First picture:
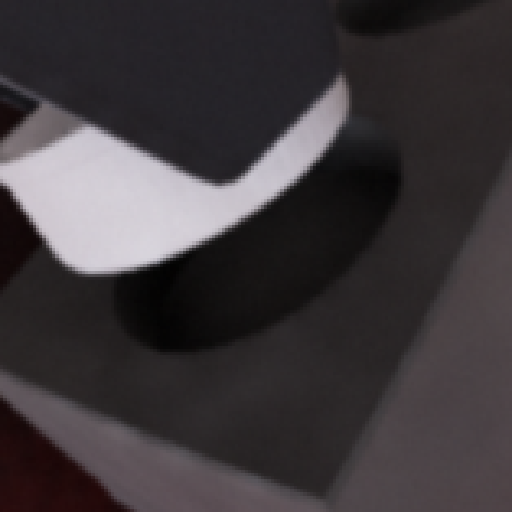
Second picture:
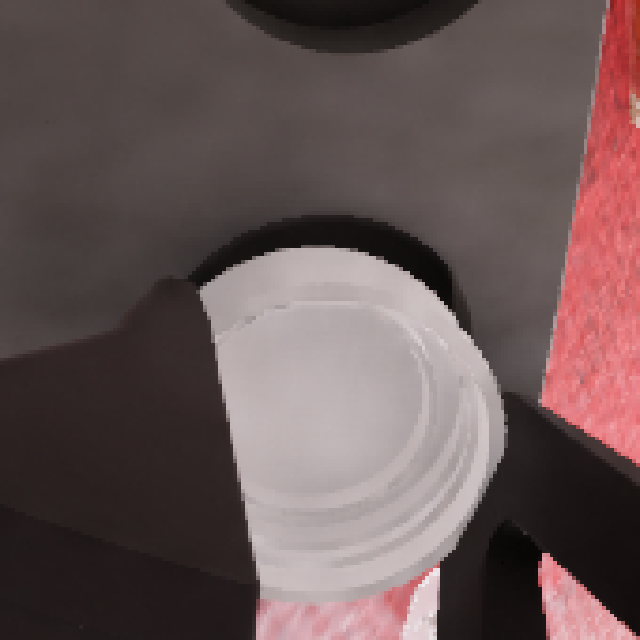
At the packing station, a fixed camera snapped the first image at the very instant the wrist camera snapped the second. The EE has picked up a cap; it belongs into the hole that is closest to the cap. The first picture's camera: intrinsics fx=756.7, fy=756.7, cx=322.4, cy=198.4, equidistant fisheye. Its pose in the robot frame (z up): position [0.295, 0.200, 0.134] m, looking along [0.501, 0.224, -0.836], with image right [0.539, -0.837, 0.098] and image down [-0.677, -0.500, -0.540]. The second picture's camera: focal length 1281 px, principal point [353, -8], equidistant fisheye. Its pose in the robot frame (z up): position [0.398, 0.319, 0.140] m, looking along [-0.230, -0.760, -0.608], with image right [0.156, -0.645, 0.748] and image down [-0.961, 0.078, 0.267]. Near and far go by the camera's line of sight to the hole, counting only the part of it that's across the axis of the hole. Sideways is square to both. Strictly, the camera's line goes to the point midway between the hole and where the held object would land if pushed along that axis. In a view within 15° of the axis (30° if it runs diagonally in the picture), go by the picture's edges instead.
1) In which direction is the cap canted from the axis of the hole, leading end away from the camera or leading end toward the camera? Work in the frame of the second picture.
away

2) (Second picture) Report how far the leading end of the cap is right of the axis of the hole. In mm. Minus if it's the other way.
-1.6

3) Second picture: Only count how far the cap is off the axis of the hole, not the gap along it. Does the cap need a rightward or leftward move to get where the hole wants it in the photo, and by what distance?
Rightward, 1.6 mm

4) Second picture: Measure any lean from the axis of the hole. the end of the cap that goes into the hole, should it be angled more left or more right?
left

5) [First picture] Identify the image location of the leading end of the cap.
[206, 178]

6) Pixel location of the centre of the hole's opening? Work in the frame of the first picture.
[248, 220]

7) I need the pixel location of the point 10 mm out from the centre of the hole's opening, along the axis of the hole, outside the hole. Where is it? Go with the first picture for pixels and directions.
[198, 147]

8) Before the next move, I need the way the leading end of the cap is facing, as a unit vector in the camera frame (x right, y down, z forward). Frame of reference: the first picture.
[0.43, 0.81, 0.39]

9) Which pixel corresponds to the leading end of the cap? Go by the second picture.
[310, 392]

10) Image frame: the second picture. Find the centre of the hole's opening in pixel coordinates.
[315, 358]

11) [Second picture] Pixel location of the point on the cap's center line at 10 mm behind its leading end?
[319, 436]

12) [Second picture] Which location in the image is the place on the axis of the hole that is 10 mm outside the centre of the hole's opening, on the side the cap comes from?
[331, 410]

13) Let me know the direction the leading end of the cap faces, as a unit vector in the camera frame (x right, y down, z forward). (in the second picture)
[-0.12, -0.13, 0.98]

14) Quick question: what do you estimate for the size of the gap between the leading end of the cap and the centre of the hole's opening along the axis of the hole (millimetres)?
6.2 mm

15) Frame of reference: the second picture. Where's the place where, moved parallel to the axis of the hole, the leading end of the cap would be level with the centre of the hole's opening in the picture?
[301, 361]

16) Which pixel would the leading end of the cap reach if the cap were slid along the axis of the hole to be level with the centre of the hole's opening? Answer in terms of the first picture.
[237, 221]
